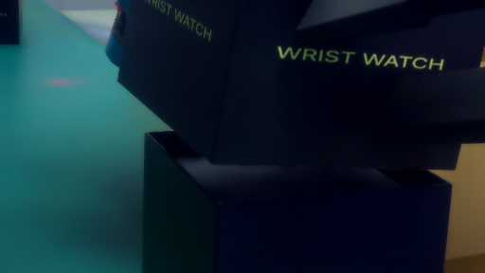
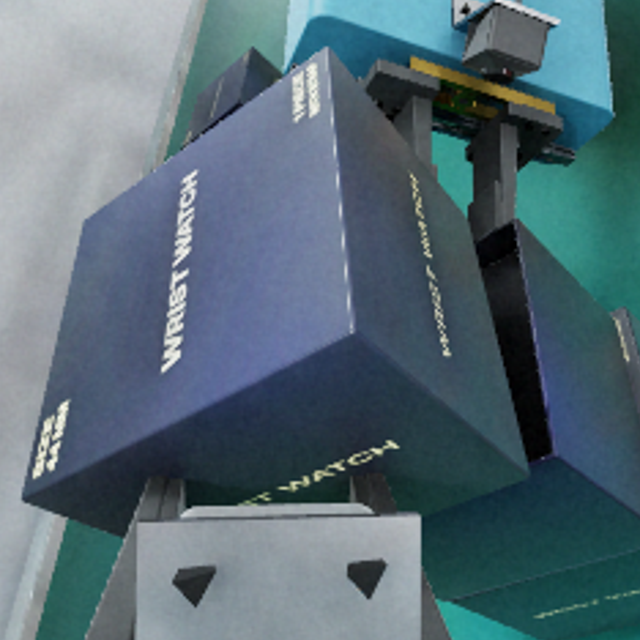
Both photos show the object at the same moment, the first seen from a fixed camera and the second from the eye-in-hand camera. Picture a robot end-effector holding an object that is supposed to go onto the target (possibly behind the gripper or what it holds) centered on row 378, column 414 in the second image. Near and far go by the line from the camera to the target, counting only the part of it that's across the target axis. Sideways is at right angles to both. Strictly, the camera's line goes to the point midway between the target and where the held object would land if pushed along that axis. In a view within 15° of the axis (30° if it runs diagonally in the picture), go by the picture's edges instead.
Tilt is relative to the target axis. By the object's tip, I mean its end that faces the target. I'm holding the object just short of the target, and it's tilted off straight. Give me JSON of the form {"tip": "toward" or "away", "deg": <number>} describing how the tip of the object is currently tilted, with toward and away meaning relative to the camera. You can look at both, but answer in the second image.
{"tip": "away", "deg": 6.7}
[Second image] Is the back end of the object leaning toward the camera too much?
Yes
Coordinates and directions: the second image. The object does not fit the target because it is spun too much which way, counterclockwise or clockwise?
counterclockwise
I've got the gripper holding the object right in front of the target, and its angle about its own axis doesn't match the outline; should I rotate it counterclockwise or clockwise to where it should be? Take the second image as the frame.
Rotate it 4.3° clockwise.
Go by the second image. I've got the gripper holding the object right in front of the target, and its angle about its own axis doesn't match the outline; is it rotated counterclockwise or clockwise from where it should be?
It's rotated 4.3° counterclockwise from where it should be.
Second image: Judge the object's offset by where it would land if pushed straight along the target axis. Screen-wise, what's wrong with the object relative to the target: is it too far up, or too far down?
It's too far down on the screen.
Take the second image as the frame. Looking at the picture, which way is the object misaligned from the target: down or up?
Down
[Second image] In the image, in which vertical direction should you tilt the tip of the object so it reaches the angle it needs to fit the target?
Up
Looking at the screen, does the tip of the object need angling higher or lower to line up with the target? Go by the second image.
Higher
